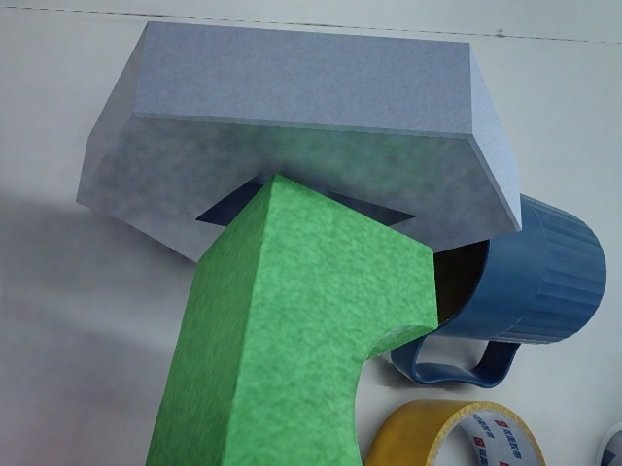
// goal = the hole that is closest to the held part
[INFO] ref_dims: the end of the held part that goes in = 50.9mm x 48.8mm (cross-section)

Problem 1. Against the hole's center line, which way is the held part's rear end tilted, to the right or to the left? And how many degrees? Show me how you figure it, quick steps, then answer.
Leading end at (309, 252)
50 mm back along its center line: (288, 428)
If it were straight, that would be at (298, 437)
The difference has a component of 10.7 px to the left
At about 4.04 px/mm, that's 10.7 / 4.04 = 2.6 mm
Its rear end leans asin(2.6 / 50) = 3° that way, so its leading end points to the right
=> Left, 3 degrees

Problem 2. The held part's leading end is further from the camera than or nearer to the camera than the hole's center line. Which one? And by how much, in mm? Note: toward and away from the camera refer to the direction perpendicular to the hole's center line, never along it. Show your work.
Leading end at (309, 252), hole at (299, 217)
Gap along the axis ≈ 13.0 mm
Pushed straight in, it lands at (311, 210)
Its miss has a component of 8.5 px nearer to the camera
Scale that way ≈ 1.06 px/mm
Offset = 8.5 / 1.06 = 8.0 mm
=> Nearer, 8.0 mm

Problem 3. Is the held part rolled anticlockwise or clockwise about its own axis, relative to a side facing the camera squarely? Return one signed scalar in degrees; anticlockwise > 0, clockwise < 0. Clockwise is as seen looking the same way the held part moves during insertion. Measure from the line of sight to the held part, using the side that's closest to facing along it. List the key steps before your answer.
Across its leading end, its midline runs from (231, 218) to (378, 282)
Square to the camera, that would run from (222, 242) to (395, 262)
So it's rolled about 29° clockwise
=> -29

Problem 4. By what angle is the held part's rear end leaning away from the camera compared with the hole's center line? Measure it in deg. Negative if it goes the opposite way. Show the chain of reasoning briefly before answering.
If it were straight, the held part would be seen about 75° from end-on
It's seen about 56° from end-on
Its rear end leans 75 - 56 = 19° nearer to the camera, so its leading end points further from the camera
=> -19
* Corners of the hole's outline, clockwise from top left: (192, 219), (261, 172), (417, 216), (325, 248)
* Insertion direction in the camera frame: [0.06, -0.96, 0.29]
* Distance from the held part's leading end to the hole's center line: 8.7 mm
